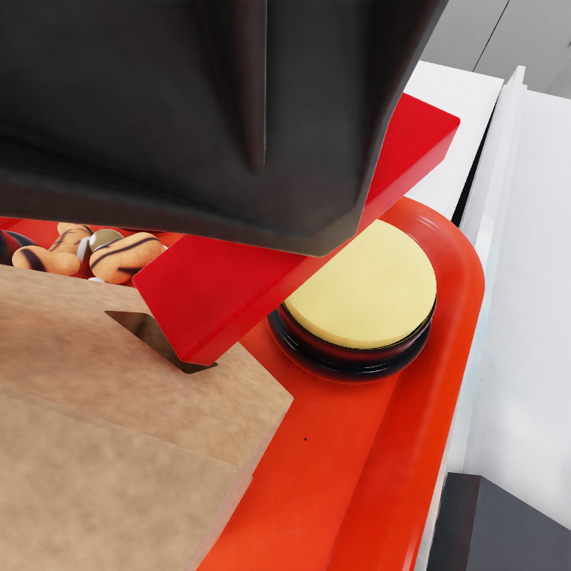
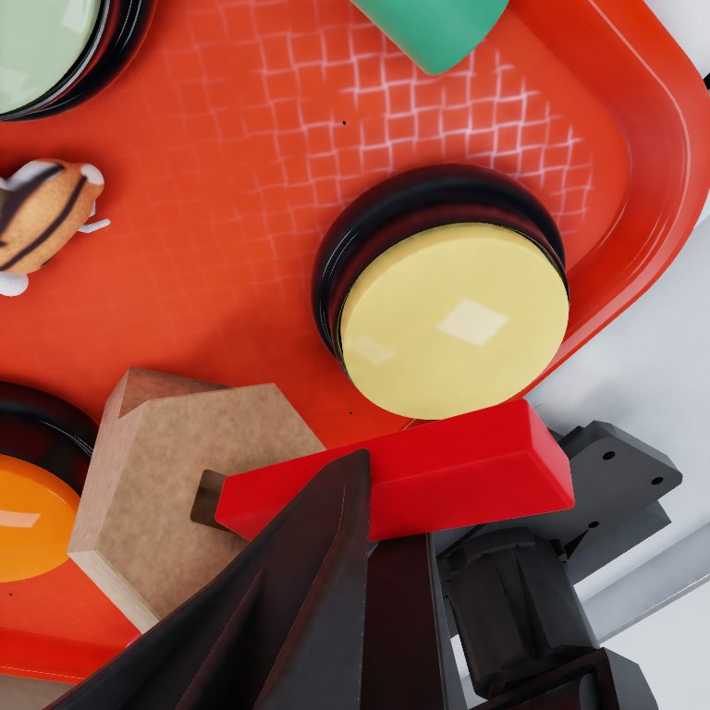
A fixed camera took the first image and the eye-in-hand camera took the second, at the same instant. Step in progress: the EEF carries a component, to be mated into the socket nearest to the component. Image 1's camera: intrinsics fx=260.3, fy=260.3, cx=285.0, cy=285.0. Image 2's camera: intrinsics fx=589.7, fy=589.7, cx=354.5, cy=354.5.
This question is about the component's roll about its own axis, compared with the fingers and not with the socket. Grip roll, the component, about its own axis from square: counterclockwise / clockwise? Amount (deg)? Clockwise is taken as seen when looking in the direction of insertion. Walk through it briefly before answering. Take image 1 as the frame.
Across its leading end, its midline runs from (145, 287) to (196, 366)
Square in the fingers, that would run from (152, 290) to (190, 365)
So it's rolled about 10° counterclockwise
Final answer: counterclockwise, 10 degrees
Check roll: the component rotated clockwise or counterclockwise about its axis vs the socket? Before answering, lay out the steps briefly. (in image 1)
Across its leading end, its midline runs from (145, 287) to (196, 366)
Matched to the socket, that would run from (142, 285) to (199, 366)
So it's rolled about 6° clockwise
Final answer: clockwise
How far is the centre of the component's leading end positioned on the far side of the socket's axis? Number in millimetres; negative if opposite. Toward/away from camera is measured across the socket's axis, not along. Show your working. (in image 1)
Image 1: leading end at (168, 323), socket at (163, 338)
Image 2: leading end at (251, 518), socket at (241, 508)
Let g be the gap along the axis, d the offset away from image 1's camera, and s the offset to the right in image 1
s ≈ -0.7 mm
In image 1 it looks 4.0 mm out along the axis: 0.94 g + 0.35 d = 4.0
In image 2 it looks 3.4 mm across the axis (down is positive): -0.99 d - 0.15 s = 3.4
Solving: g = 5.5 mm, d = -3.3 mm
Final answer: -3.3
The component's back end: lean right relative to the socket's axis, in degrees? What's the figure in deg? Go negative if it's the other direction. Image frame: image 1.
+20
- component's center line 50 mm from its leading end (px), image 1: (310, 204)
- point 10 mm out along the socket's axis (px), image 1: (181, 306)
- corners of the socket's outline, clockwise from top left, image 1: (101, 310), (146, 312), (219, 365), (187, 375)
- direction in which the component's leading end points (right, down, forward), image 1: [-0.75, 0.65, -0.10]
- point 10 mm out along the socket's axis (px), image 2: (257, 505)
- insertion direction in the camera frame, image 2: [-0.60, 0.28, 0.75]
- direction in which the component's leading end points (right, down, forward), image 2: [-0.83, 0.29, 0.48]
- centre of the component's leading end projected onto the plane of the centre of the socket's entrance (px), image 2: (242, 519)
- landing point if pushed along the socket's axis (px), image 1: (158, 342)
